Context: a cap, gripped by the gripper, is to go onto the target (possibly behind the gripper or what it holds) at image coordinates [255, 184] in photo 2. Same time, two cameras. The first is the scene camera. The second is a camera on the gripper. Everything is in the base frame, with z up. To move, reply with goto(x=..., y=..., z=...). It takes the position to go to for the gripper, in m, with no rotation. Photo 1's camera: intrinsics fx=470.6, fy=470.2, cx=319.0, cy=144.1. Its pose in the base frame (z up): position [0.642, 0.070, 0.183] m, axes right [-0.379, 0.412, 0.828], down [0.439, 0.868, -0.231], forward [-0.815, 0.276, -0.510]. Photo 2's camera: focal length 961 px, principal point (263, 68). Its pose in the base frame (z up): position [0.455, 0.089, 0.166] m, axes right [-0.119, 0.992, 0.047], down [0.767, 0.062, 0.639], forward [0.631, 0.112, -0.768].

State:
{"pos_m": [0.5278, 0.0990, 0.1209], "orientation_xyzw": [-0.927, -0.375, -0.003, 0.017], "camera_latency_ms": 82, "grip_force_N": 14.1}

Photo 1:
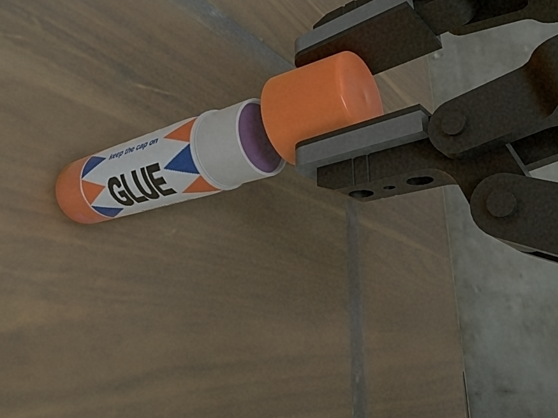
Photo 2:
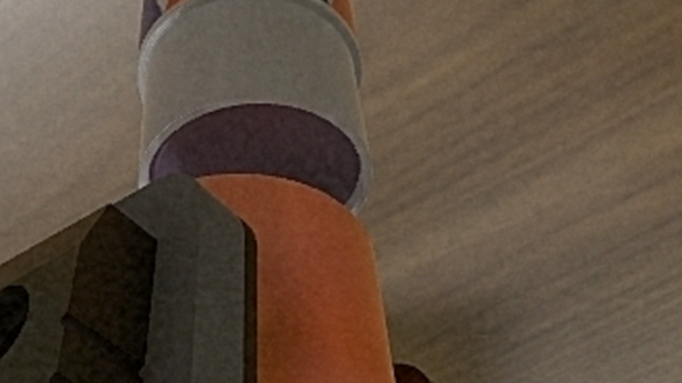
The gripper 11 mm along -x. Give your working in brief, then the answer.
Now at [0.5278, 0.0990, 0.1209]
Move by [-0.0110, 0.0000, 0.0000]
x: 0.5278 - 0.0110 = 0.5168
y: 0.0990 + 0.0000 = 0.0990
z: 0.1209 + 0.0000 = 0.1209
So: goto(x=0.5168, y=0.0990, z=0.1209)
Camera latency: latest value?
82 ms
